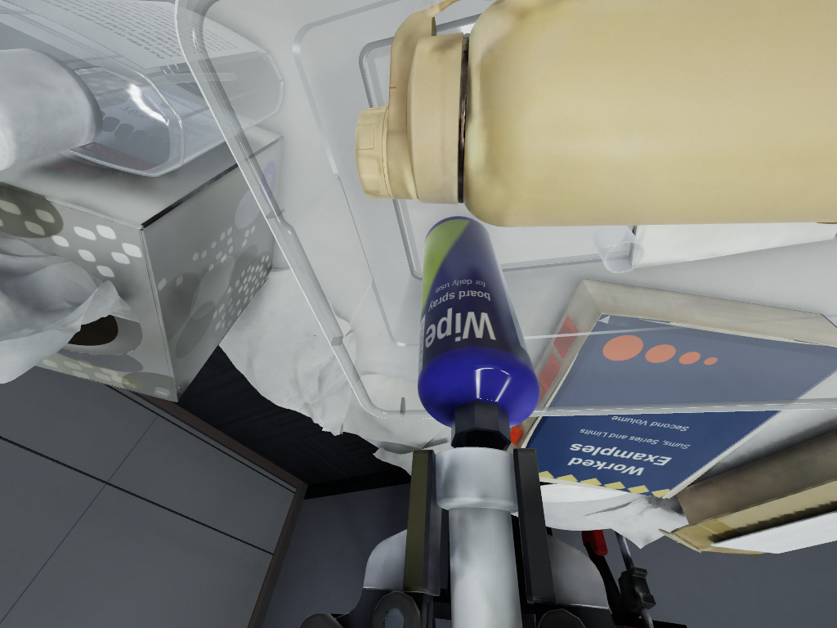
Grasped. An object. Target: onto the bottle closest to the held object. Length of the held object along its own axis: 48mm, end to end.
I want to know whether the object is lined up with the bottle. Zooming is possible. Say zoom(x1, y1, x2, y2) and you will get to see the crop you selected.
zoom(320, 248, 700, 628)
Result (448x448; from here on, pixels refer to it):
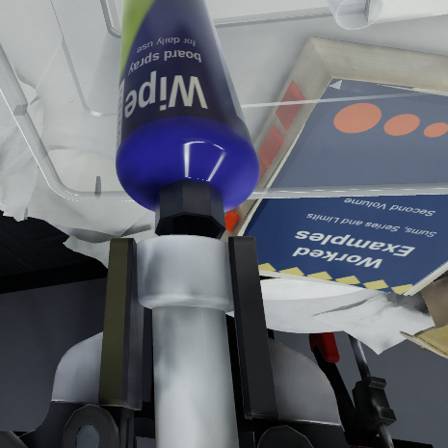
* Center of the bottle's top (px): (189,231)
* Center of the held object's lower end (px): (184,247)
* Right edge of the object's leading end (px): (233,249)
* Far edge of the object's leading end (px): (184,258)
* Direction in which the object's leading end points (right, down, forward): [0.06, -0.81, 0.59]
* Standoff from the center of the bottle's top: 0.97 cm
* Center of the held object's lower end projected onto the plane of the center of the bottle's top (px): (183,217)

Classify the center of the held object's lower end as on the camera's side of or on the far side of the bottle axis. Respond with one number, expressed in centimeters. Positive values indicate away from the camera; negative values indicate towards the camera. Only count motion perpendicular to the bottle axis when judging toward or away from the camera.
-0.79

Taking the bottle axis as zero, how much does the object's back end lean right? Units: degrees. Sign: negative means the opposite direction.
0

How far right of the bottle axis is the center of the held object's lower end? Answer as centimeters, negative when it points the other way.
-0.18

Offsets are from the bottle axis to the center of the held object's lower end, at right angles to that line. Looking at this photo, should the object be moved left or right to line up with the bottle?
It should be moved right.

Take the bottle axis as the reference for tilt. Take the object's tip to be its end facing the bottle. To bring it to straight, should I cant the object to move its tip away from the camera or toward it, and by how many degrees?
Tip away from the camera, 13°

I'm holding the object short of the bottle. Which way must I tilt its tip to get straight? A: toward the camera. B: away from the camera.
B
